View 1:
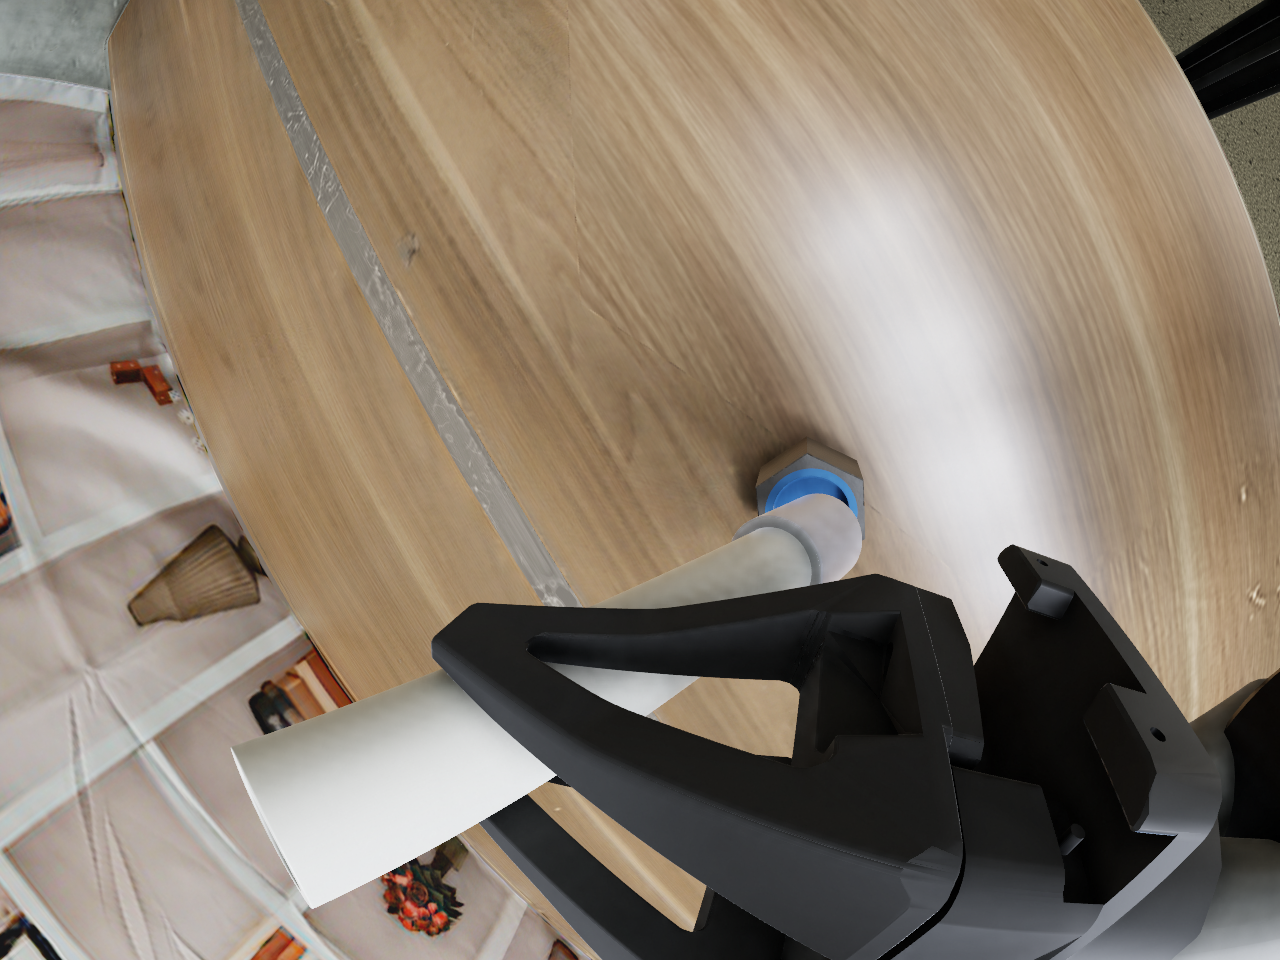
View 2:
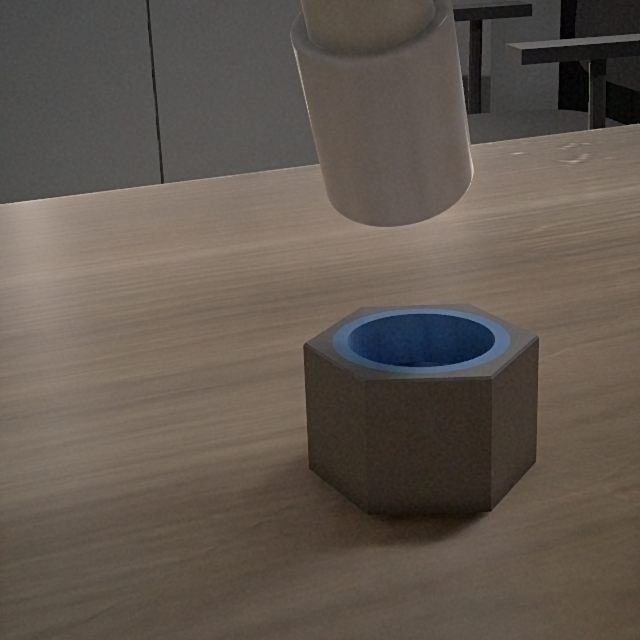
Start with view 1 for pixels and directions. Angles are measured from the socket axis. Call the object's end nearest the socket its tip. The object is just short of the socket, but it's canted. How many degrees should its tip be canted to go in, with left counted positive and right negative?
+22°
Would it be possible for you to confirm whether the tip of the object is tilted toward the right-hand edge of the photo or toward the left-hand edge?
It is tilted toward the right-hand edge.
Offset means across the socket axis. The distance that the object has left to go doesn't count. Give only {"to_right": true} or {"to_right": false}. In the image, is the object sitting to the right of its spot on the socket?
{"to_right": true}
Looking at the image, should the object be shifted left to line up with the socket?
Yes
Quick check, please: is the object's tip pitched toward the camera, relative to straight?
No
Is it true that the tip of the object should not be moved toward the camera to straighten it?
No
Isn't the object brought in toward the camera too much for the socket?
Yes
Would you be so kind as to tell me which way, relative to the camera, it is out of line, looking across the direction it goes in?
Toward the camera
